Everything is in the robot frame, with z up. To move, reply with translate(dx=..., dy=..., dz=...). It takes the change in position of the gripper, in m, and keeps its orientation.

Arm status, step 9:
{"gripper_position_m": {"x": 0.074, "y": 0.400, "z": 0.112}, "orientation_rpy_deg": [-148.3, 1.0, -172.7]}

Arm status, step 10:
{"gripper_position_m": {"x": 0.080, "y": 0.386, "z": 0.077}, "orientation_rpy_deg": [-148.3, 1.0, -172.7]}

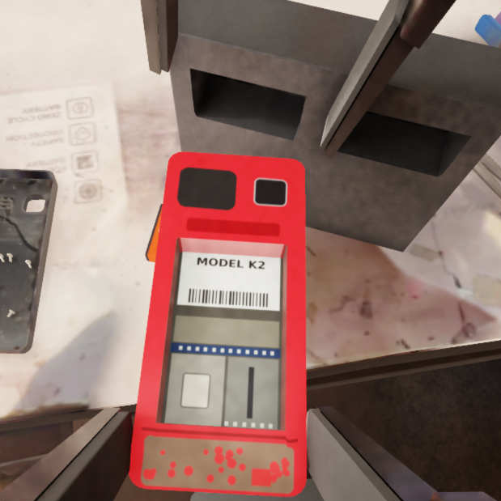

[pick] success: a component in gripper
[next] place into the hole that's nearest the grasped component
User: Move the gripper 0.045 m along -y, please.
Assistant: translate(dx=0.000, dy=-0.045, dz=0.000)
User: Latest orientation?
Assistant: [-148.3, 1.0, -172.7]
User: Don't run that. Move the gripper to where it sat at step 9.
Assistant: translate(dx=-0.006, dy=0.014, dz=0.035)
